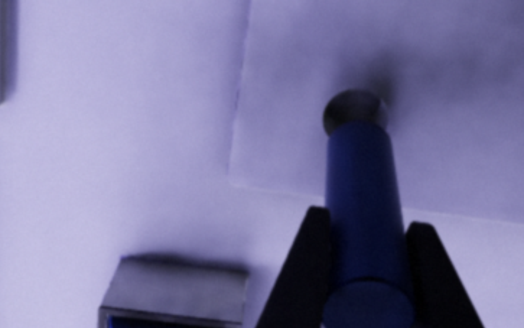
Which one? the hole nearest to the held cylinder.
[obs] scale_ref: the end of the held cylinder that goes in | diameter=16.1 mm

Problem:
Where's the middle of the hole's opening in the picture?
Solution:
[355, 119]

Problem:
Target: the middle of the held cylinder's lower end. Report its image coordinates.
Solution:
[359, 147]

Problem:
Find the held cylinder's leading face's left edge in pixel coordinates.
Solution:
[327, 152]

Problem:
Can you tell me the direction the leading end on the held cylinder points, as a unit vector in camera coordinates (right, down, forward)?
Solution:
[0.04, -0.37, 0.93]

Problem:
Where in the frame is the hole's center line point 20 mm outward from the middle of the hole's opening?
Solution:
[363, 159]

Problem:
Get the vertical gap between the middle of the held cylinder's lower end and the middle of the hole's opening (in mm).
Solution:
8.1

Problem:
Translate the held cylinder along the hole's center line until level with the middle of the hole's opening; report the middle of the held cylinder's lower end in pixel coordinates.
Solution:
[356, 132]

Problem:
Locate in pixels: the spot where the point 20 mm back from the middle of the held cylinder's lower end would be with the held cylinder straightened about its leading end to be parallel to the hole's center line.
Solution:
[368, 193]

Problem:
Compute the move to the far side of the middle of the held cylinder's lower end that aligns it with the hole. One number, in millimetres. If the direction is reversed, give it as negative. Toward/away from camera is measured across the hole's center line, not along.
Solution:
-3.6

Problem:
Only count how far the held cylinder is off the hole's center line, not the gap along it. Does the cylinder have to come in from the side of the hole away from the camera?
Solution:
Yes

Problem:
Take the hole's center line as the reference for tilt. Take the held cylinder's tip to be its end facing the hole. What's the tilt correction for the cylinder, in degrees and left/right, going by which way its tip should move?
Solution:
4° left

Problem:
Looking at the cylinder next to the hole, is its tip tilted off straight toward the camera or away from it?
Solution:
Its tip is tilted off toward the camera.
